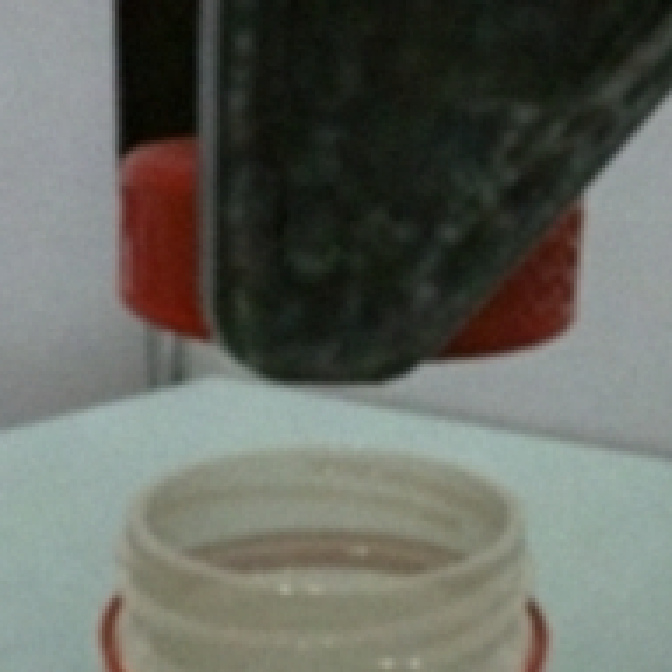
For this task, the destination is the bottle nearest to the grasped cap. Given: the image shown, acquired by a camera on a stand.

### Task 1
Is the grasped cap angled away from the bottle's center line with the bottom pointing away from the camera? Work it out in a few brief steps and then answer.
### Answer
If it were straight, the grasped cap would be seen about 82° from end-on
It's seen about 76° from end-on
Its back end leans 82 - 76 = 6° toward the camera, so its bottom points away from the camera
=> yes
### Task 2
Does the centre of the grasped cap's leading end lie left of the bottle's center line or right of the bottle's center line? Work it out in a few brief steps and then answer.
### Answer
Bottom at [348, 290], bottle at [326, 503]
Gap along the axis ≈ 17.5 mm
Pushed straight on, it lands at [345, 479]
Its miss has a component of 18.4 px right
Scale that way ≈ 11.26 px/mm
Offset = 18.4 / 11.26 = 1.6 mm
=> right
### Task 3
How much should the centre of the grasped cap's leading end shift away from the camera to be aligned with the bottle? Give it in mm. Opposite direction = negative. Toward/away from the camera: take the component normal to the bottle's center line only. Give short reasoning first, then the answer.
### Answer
Bottom at [348, 290], bottle at [326, 503]
Gap along the axis ≈ 17.5 mm
Pushed straight on, it lands at [345, 479]
Its miss has a component of 24.0 px away from the camera
Scale that way ≈ 3.84 px/mm
Offset = 24.0 / 3.84 = 6.2 mm
=> -6.2
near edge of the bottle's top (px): [322, 592]
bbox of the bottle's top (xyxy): [126, 445, 526, 589]
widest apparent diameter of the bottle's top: 400 px
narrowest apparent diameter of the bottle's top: 144 px
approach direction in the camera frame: [0.01, 0.98, 0.21]
